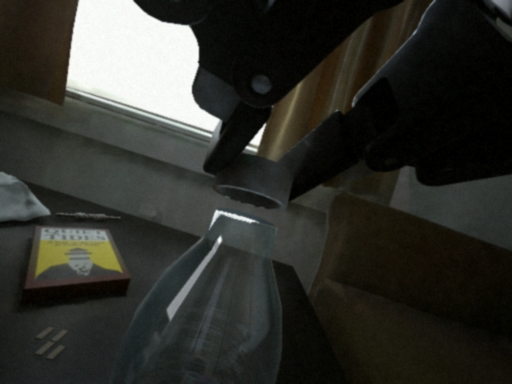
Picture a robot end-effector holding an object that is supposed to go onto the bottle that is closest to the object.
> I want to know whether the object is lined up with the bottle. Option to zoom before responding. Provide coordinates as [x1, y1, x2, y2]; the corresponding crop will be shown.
[180, 130, 310, 260]
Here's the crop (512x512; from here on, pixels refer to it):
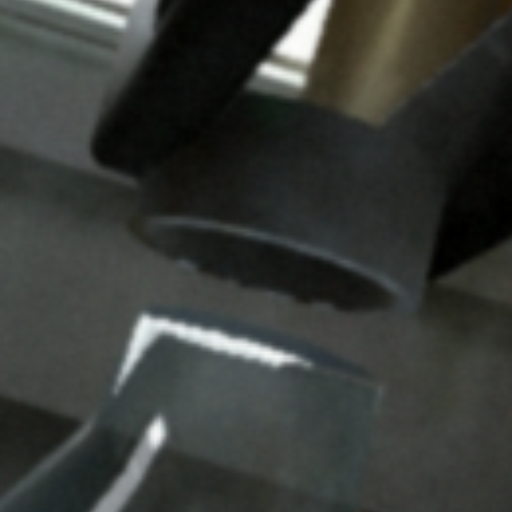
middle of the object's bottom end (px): (272, 270)
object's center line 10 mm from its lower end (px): (298, 177)
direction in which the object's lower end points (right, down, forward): [-0.26, 0.94, -0.22]
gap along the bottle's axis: 7.6 mm
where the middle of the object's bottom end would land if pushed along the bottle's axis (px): (248, 343)
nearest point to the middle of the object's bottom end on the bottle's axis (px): (286, 274)
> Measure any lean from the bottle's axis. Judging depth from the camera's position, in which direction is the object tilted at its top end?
Away from the camera's position
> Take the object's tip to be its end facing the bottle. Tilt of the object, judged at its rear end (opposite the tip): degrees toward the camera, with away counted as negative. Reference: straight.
-15°
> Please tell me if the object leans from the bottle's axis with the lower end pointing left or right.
right
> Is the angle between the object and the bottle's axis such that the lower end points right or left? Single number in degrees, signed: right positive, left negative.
2
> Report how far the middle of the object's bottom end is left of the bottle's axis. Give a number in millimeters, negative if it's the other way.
1.5
